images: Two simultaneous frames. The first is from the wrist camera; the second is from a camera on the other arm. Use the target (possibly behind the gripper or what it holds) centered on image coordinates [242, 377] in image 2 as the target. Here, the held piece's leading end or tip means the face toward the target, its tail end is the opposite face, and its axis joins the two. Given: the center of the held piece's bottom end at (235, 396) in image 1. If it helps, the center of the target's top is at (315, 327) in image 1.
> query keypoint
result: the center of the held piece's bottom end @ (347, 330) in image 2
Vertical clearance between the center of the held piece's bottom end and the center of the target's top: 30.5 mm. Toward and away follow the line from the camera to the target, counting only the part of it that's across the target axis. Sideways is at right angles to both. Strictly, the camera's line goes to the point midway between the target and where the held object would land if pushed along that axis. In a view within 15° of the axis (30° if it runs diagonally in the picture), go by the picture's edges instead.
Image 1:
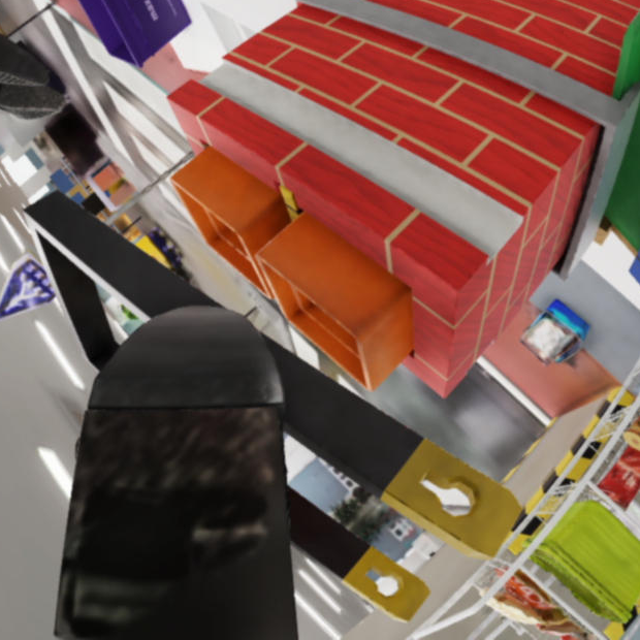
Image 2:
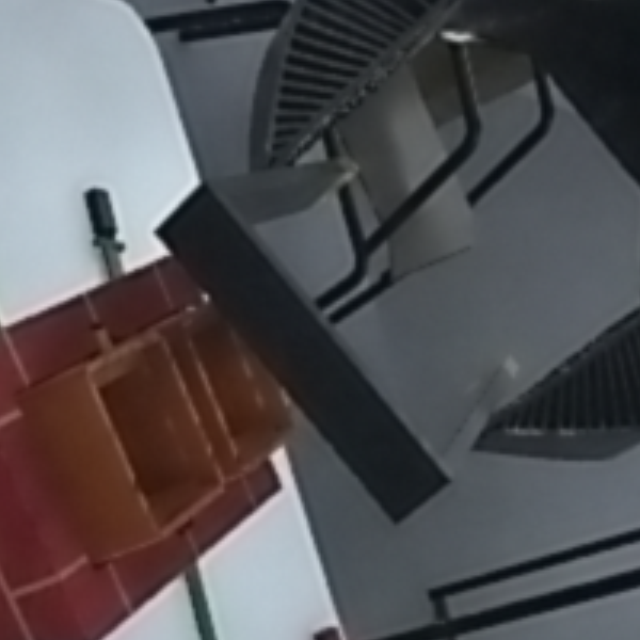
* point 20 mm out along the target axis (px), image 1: (264, 373)
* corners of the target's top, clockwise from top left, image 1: (250, 247), (359, 339), (372, 397), (284, 318)
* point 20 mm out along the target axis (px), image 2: (311, 348)
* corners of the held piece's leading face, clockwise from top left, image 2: (152, 232), (313, 192), (480, 397), (395, 526)
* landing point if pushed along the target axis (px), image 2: (241, 376)
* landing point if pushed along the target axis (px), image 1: (313, 325)
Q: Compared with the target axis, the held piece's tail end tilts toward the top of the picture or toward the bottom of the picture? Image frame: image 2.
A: up
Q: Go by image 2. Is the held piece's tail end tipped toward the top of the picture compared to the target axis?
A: yes
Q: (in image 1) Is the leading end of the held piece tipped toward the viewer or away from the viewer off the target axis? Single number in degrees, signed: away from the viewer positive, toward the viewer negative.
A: 21
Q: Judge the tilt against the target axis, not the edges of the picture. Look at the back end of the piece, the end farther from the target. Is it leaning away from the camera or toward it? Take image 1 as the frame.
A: Toward it
